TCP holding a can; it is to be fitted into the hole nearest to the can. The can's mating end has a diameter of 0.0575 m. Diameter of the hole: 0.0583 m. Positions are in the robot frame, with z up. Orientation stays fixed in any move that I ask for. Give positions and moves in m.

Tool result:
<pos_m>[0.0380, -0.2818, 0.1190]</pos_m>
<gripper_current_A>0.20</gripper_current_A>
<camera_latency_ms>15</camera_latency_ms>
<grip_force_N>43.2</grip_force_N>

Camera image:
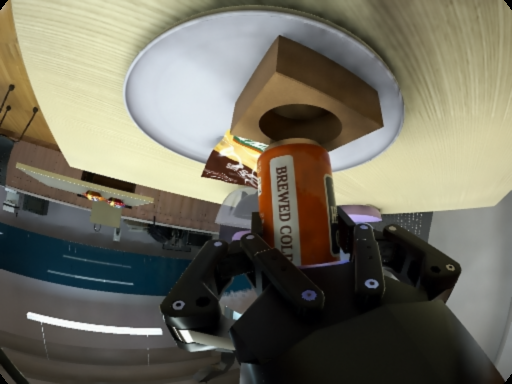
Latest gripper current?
0.20 A
